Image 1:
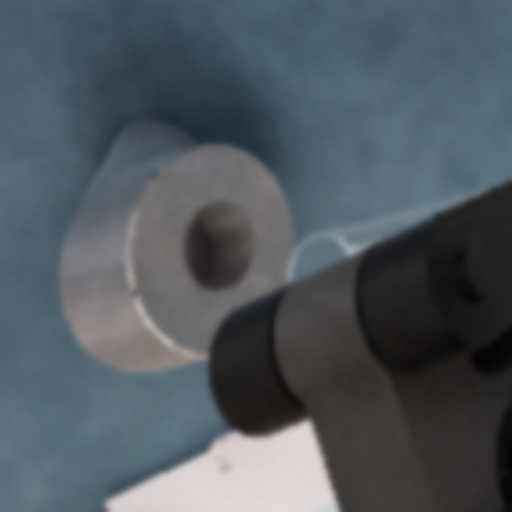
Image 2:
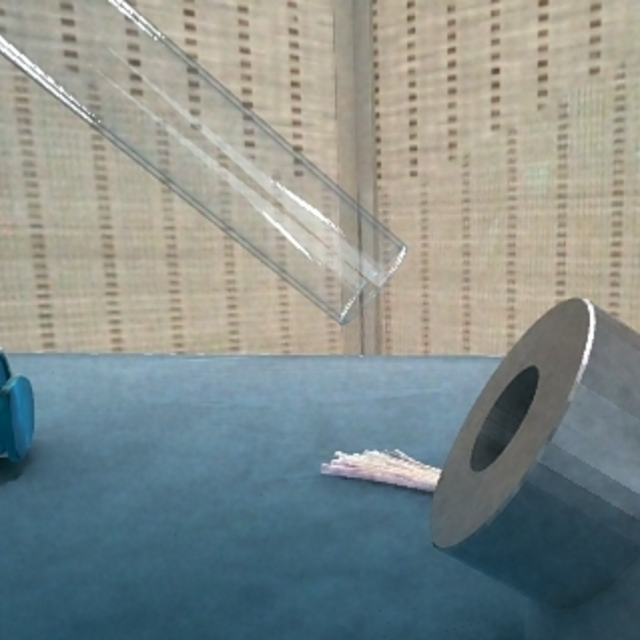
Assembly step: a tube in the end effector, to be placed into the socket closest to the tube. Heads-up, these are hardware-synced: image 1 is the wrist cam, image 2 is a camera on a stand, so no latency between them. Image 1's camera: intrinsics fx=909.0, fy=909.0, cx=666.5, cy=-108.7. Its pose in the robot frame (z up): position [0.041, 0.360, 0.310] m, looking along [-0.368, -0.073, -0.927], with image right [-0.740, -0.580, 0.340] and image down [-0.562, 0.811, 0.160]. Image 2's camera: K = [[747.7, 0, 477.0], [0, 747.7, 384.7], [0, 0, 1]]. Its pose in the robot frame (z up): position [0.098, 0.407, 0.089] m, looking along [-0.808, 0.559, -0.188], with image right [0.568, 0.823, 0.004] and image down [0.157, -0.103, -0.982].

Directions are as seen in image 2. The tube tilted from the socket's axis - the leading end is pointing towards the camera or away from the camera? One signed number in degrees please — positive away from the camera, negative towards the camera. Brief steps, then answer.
If it were straight, the tube would be seen about 88° from end-on
It's seen about 82° from end-on
Its rear end leans 88 - 82 = 6° towards the camera, so its leading end points away from the camera
Final answer: 6
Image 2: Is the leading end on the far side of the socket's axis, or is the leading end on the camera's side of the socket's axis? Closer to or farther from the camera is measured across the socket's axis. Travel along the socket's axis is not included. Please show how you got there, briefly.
Image 2: leading end at [374, 286], socket at [503, 418]
Image 1: leading end at [321, 273], socket at [220, 245]
Let g be the gap along the axis, d the offset away from image 2's camera, and s the offset downward in image 2
s ≈ -9.0 mm
In image 2 it looks 34.4 mm out along the axis: 0.96 g + 0.28 d + 0.01 s = 34.4
In image 1 it looks 13.6 mm across the axis (down is positive): 0.8 d - 0.6 s = 13.6
Solving: g = 32.9 mm, d = 10.2 mm
Final answer: Far side
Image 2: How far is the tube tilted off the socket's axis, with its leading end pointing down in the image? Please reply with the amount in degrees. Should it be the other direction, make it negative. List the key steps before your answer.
Leading end at [374, 286]
50 mm back along its center line: [150, 99]
If it were straight, that would be at [132, 138]
The difference has a component of 41.0 px up in the image
At about 5.7 px/mm, that's 41.0 / 5.7 = 7.2 mm
Its rear end leans asin(7.2 / 50) = 8° that way, so its leading end points down in the image
Final answer: 8
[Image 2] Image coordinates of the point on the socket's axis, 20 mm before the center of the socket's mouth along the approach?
[413, 365]
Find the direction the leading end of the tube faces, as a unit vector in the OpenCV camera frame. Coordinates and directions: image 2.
[0.73, 0.60, 0.32]
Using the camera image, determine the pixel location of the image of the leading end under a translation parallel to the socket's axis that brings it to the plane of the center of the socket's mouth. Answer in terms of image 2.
[515, 371]
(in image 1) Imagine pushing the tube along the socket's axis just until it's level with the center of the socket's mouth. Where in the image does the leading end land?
[224, 298]
